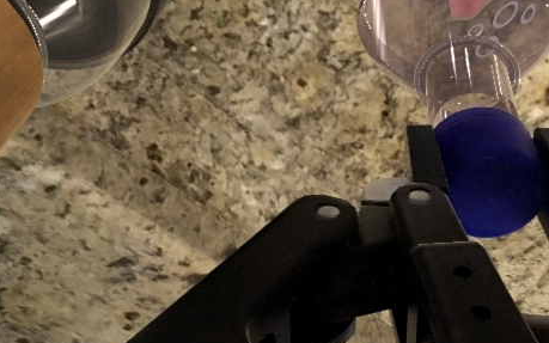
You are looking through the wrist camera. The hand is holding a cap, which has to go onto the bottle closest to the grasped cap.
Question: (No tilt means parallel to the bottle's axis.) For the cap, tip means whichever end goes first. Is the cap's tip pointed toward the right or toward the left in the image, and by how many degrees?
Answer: Toward the left, 3°

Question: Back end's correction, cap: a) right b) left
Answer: b

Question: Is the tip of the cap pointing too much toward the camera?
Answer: No

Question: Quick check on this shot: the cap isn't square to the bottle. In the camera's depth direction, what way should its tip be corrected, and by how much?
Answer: Toward the camera, 5°

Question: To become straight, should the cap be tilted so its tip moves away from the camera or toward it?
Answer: It should be tilted so its tip moves toward the camera.

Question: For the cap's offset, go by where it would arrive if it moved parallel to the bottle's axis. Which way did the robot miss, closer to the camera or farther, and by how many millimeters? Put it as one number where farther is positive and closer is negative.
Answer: +5.8 mm
